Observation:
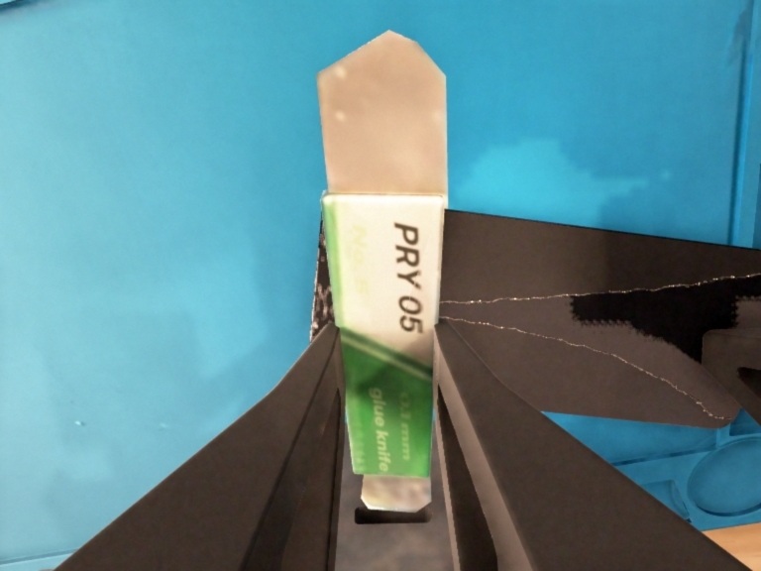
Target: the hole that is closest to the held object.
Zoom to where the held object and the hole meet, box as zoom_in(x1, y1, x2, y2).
zoom_in(150, 151, 570, 571)
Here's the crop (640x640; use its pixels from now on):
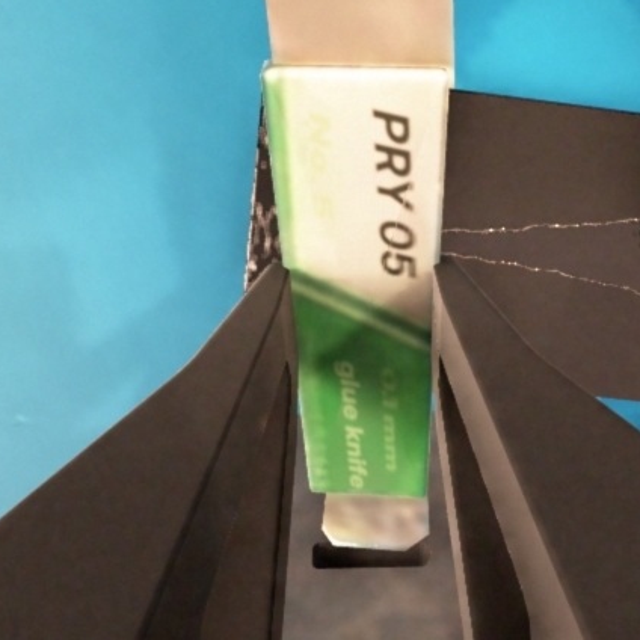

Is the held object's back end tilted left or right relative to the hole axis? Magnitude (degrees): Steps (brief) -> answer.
Leading end at (372, 549)
50 mm back along its center line: (370, 360)
If it were straight, that would be at (371, 329)
The difference has a component of 1.2 px left
At about 6.15 px/mm, that's 1.2 / 6.15 = 0.2 mm
Its back end leans asin(0.2 / 50) = 0° that way
Answer: 0 degrees

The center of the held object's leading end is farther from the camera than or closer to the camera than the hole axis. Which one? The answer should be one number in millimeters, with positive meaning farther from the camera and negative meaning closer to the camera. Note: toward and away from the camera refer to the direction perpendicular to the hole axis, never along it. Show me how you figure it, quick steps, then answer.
Leading end at (372, 549), hole at (371, 554)
Gap along the axis ≈ 4.2 mm
Pushed straight in, it lands at (372, 565)
Its miss has a component of 10.7 px closer to the camera
Scale that way ≈ 4.17 px/mm
Offset = 10.7 / 4.17 = 2.6 mm
Answer: -2.6

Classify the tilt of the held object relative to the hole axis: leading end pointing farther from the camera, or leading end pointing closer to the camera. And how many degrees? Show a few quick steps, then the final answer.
Leading end at (372, 549)
50 mm back along its center line: (370, 360)
If it were straight, that would be at (371, 329)
The difference has a component of 28.4 px closer to the camera
At about 3.48 px/mm, that's 28.4 / 3.48 = 8.2 mm
Its back end leans asin(8.2 / 50) = 9° that way, so its leading end points farther from the camera
Answer: 9 degrees farther

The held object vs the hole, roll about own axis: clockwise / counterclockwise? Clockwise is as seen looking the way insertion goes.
clockwise

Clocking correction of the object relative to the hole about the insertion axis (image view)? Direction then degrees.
CCW 3 deg

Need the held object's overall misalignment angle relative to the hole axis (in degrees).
9

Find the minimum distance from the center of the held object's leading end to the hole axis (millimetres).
2.6
